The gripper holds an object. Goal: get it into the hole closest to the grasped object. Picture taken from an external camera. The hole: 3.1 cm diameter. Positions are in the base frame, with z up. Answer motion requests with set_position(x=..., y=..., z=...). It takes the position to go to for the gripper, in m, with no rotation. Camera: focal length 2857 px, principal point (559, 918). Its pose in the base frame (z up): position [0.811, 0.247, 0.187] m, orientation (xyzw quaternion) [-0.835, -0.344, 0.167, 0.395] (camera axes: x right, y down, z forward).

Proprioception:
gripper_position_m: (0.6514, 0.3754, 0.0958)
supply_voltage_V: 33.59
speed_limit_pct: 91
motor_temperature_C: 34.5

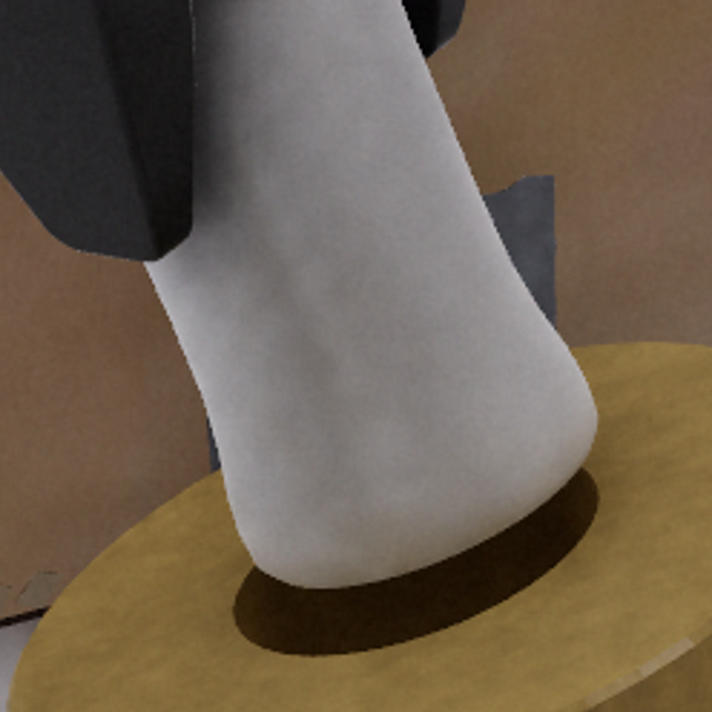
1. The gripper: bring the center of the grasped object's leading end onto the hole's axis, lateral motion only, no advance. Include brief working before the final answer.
Now at (0.6514, 0.3754, 0.0958)
Move by (0.0016, -0.0042, -0.0002)
x: 0.6514 + 0.0016 = 0.6530
y: 0.3754 - 0.0042 = 0.3712
z: 0.0958 - 0.0002 = 0.0956
Answer: set_position(x=0.6530, y=0.3712, z=0.0956)
